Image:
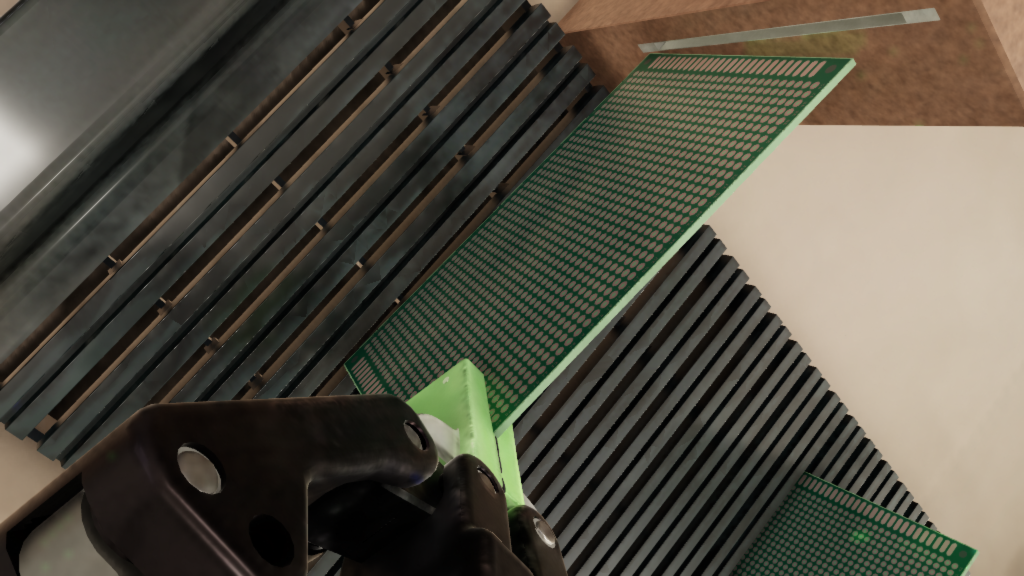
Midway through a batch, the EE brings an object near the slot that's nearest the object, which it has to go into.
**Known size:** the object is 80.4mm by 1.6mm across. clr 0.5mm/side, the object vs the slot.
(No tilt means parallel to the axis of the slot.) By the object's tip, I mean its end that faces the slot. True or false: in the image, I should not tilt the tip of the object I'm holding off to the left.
False
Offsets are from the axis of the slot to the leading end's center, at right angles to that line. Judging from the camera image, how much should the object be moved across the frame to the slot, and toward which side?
1 mm toward the right
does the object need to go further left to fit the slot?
no
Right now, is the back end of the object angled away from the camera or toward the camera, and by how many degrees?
Away from the camera, 7 degrees
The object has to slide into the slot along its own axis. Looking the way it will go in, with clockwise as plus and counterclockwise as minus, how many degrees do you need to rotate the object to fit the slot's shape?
+2°
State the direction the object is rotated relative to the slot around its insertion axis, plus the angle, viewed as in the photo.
counterclockwise, 2°
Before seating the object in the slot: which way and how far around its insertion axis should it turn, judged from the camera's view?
clockwise 2°
